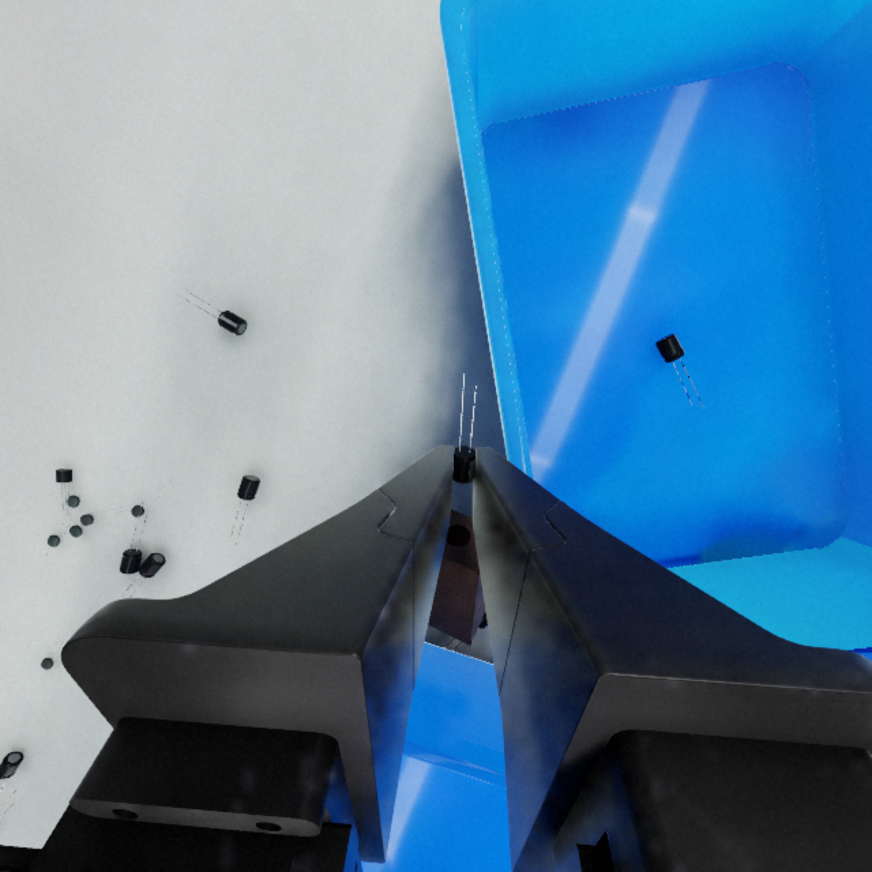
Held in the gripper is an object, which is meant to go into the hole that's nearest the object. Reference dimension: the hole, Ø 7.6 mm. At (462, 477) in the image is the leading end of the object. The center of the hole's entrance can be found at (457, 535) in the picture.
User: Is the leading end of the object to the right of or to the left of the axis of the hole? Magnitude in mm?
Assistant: 0.3 mm right
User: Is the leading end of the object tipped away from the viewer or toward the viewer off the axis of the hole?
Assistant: toward
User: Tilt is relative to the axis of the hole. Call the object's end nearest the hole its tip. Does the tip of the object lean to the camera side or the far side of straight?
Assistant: It leans to the camera side, by 7°.
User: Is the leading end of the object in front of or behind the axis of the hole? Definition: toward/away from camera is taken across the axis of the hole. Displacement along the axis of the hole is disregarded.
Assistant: behind
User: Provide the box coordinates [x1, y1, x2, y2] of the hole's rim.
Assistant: [444, 524, 470, 546]
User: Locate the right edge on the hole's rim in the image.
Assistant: (471, 536)
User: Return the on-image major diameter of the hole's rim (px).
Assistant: 27
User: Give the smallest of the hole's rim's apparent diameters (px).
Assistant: 22
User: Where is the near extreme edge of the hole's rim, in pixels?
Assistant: (456, 546)
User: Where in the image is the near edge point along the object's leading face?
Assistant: (462, 485)
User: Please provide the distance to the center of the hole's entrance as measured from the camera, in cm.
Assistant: 12.6 cm
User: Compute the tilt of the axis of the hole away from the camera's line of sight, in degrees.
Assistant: 38
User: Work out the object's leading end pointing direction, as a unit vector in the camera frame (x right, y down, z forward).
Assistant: [-0.03, 0.84, 0.54]
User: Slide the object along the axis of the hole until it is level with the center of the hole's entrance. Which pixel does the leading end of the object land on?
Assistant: (459, 531)
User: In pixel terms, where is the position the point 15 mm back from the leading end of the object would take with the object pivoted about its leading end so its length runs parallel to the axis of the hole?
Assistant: (465, 431)
